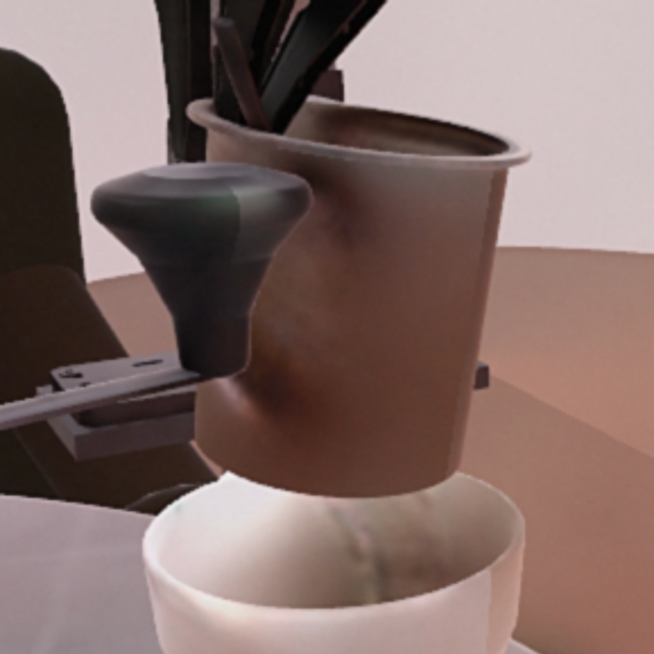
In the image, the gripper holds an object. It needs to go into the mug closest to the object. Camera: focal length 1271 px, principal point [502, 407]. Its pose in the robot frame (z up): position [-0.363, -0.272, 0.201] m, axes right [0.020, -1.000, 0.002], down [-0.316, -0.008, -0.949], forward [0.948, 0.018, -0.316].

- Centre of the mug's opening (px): [336, 524]
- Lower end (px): [330, 443]
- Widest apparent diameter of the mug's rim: 363 px
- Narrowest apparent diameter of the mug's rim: 145 px
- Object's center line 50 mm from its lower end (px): [349, 262]
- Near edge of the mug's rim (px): [340, 607]
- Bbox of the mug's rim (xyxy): [152, 461, 515, 607]
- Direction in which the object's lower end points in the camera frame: [-0.14, 0.93, 0.33]
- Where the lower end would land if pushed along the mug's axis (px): [333, 518]
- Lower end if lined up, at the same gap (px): [333, 449]

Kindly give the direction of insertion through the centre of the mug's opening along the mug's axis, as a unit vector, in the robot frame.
[0.00, 0.00, -1.00]

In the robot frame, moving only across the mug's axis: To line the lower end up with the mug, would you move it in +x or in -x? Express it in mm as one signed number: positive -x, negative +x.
4

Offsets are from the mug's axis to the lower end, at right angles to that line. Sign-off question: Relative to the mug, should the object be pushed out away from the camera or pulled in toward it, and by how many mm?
In toward the camera, 4 mm

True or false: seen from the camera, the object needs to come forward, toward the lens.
True

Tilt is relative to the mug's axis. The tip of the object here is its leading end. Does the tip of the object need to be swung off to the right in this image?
Yes.

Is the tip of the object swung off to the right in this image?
No.

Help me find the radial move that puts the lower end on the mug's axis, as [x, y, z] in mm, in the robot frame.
[-4.0, -1.5, 0.0]

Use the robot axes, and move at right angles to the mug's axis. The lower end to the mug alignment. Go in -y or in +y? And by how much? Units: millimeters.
-y, 1 mm

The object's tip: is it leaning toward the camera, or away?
away

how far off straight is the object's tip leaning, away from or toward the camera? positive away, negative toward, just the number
+2.1°

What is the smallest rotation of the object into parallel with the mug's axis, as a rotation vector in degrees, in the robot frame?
[-8, 1, 0]
